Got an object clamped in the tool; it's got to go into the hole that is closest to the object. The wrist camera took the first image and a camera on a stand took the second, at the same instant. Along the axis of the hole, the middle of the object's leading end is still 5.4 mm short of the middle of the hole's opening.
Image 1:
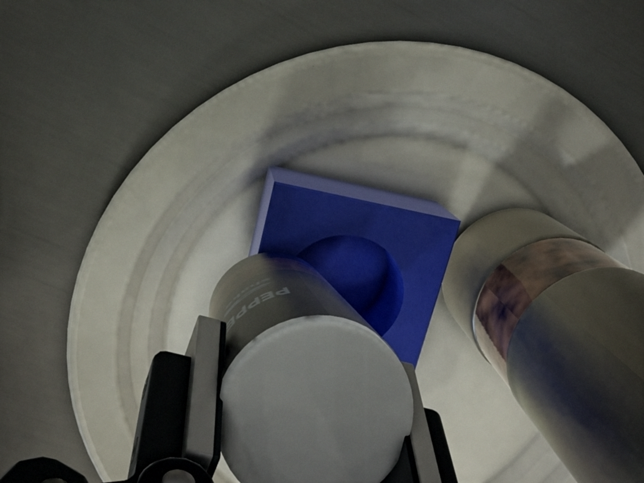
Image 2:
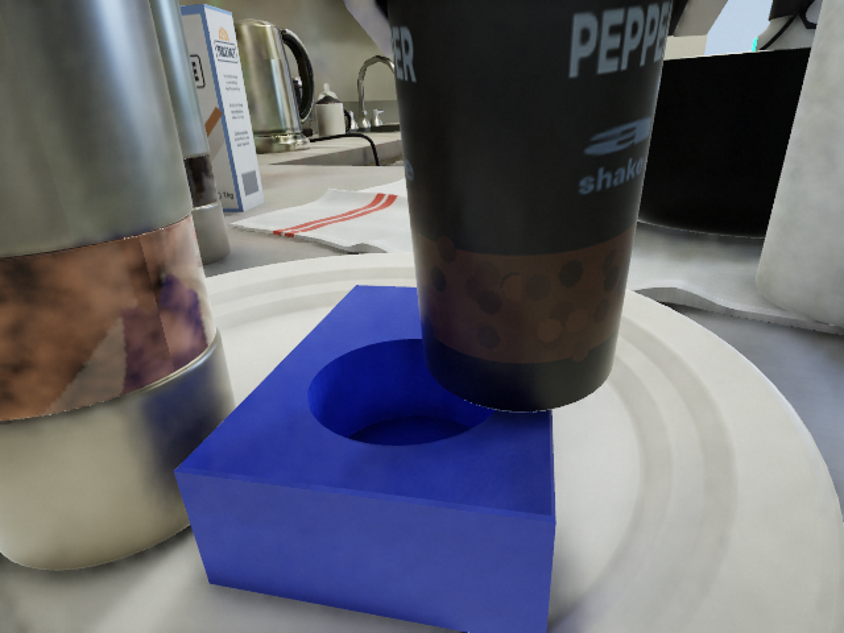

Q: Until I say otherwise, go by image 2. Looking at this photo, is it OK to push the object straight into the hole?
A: No. Swing the object's tail end 9° away from the viewer, pivoting on its leading end. Move the object 23.6 mm to the left and 4.5 mm toward the viewer. Then slide it straight in.
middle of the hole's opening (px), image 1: [342, 295]
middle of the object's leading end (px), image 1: [271, 312]
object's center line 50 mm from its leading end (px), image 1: [292, 360]
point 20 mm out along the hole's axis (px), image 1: [352, 320]
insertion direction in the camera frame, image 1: [-0.14, -0.29, 0.95]
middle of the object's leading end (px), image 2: [515, 349]
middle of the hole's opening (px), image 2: [406, 382]
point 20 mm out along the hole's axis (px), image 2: [400, 296]
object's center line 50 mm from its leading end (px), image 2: [521, 101]
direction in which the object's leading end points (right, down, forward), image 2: [0.09, 0.83, 0.54]
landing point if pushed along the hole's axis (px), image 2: [514, 371]
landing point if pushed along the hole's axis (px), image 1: [270, 306]
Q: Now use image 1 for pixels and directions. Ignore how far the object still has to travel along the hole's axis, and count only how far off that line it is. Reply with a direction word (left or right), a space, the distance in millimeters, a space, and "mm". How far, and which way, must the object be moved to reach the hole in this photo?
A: right 23.7 mm
